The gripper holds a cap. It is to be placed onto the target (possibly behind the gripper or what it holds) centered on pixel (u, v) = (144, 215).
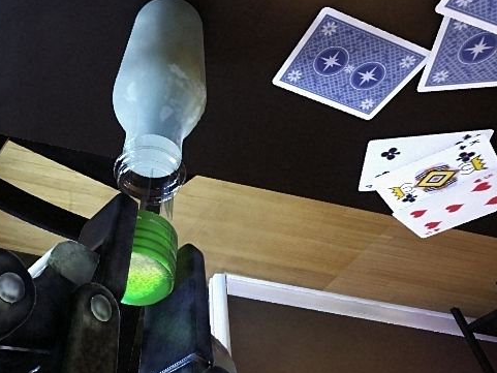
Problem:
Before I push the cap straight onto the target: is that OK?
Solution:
Not yet. Tilt the cap's tail end 2.4 deg right and 7.9 deg away from the camera, pivoting on its leading end. Shift the cap 1.0 mm towards the camera. Then push it straight on.
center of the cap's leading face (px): [140, 236]
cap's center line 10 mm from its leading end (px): [136, 260]
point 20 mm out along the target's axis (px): [137, 267]
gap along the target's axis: 8.3 mm
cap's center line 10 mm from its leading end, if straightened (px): [136, 263]
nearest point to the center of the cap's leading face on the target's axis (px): [141, 235]
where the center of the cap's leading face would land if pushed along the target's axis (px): [143, 216]
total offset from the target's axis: 1.0 mm
